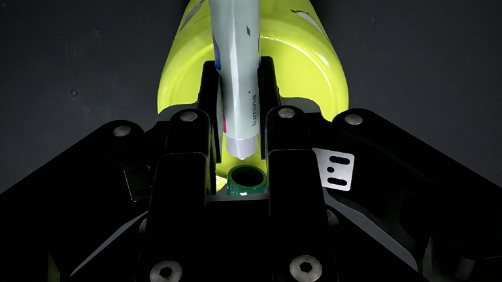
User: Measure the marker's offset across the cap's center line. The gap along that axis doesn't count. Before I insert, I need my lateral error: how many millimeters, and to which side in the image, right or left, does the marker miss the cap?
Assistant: 3 mm, left
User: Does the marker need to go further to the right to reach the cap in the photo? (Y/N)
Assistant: Y
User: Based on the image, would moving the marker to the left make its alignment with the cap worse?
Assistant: Yes
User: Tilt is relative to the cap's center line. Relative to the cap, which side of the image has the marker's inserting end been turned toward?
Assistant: Right
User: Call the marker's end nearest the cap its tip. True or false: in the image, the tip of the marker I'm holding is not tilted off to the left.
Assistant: True
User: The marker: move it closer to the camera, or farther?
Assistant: Farther
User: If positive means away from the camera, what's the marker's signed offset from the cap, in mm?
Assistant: -3 mm
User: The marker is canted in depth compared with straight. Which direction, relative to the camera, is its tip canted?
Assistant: Away from the camera
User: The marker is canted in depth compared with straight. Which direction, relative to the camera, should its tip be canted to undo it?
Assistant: Toward the camera
